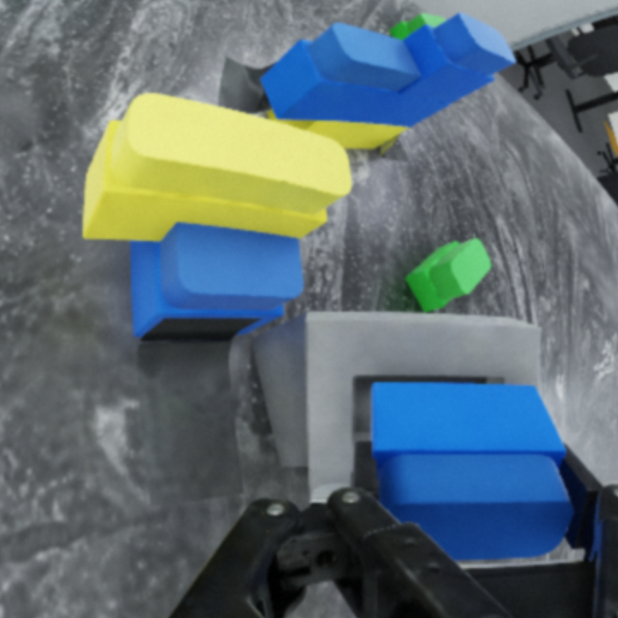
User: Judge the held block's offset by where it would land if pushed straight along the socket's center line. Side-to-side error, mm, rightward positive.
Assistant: 6.1 mm

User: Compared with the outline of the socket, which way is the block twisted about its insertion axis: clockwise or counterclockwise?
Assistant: It's twisted counterclockwise.

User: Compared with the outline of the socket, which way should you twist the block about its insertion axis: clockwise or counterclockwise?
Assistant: Twist it clockwise.

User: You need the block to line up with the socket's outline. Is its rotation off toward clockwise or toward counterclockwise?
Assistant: It's off toward counterclockwise.

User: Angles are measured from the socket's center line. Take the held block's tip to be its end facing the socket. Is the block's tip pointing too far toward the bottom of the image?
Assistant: No

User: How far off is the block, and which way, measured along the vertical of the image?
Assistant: 2.9 mm toward the top

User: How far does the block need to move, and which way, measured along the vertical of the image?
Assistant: 2.9 mm toward the bottom

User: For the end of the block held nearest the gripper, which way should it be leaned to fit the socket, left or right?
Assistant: right

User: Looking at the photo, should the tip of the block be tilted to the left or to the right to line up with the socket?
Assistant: To the left.

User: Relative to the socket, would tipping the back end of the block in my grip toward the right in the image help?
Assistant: Yes
